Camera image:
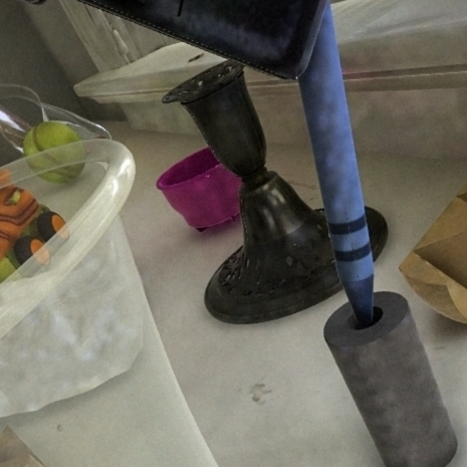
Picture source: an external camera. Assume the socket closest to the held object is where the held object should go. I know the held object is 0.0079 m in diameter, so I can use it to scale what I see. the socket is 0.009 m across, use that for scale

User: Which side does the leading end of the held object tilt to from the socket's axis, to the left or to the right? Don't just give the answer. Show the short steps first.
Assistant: Leading end at [365, 321]
50 mm back along its center line: [321, 85]
If it were straight, that would be at [273, 103]
The difference has a component of 50.7 px to the right
At about 5.64 px/mm, that's 50.7 / 5.64 = 9.0 mm
Its rear end leans asin(9.0 / 50) = 10° that way, so its leading end points to the left
Answer: Left
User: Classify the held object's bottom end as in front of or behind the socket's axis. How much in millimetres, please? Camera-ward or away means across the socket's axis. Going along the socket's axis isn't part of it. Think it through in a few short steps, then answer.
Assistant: Leading end at [365, 321], socket at [364, 317]
Gap along the axis ≈ 2.3 mm
Pushed straight in, it lands at [368, 329]
Its miss has a component of 12.1 px toward the viewer
Scale that way ≈ 2.29 px/mm
Offset = 12.1 / 2.29 = 5.3 mm
Answer: In front, 5.3 mm
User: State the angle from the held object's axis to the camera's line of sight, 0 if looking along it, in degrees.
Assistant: 59 deg
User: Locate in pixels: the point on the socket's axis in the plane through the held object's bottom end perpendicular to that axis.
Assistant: [361, 310]
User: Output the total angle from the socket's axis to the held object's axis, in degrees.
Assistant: 10 deg
